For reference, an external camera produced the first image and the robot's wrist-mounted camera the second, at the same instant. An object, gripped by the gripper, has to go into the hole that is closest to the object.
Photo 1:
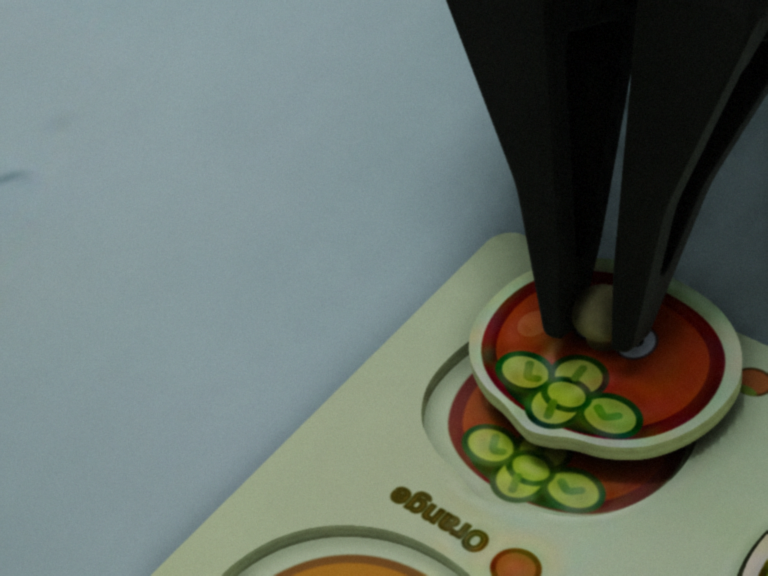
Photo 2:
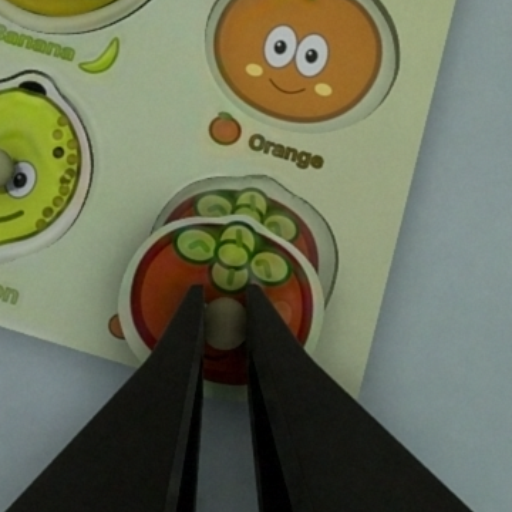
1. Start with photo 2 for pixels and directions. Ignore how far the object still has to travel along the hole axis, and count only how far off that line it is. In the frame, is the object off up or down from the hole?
down
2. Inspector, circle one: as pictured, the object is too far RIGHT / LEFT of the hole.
Left
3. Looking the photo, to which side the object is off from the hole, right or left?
Left
